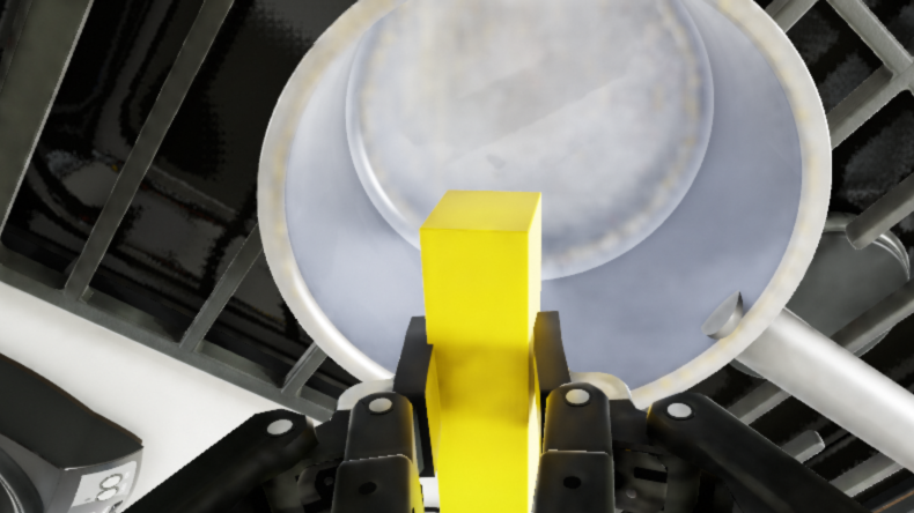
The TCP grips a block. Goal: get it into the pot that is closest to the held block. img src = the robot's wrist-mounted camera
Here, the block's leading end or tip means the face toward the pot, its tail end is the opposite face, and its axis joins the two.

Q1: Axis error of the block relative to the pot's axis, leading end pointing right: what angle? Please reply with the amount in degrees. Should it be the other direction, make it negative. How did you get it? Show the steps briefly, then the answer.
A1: Leading end at [497, 338]
20 mm back along its center line: [485, 376]
If it were straight, that would be at [498, 391]
The difference has a component of 12.0 px left
At about 4.04 px/mm, that's 12.0 / 4.04 = 3.0 mm
Its tail end leans asin(3.0 / 20) = 9° that way, so its leading end points right
=> 9

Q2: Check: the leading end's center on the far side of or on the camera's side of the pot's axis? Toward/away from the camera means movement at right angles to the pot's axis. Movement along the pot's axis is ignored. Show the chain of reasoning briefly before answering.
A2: Leading end at [497, 338], pot at [546, 244]
Gap along the axis ≈ 22.7 mm
Pushed straight in, it lands at [495, 287]
Its miss has a component of 38.0 px away from the camera
Scale that way ≈ 2.82 px/mm
Offset = 38.0 / 2.82 = 13.5 mm
=> Far side

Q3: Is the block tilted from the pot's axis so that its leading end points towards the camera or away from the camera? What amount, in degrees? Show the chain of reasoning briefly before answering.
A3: Leading end at [497, 338]
20 mm back along its center line: [485, 376]
If it were straight, that would be at [498, 391]
The difference has a component of 13.7 px towards the camera
At about 2.86 px/mm, that's 13.7 / 2.86 = 4.8 mm
Its tail end leans asin(4.8 / 20) = 14° that way, so its leading end points away from the camera
=> 14° away
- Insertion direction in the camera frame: [-0.04, -0.66, 0.75]
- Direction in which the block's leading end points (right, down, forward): [0.13, -0.46, 0.88]
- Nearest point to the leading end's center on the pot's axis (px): [553, 294]
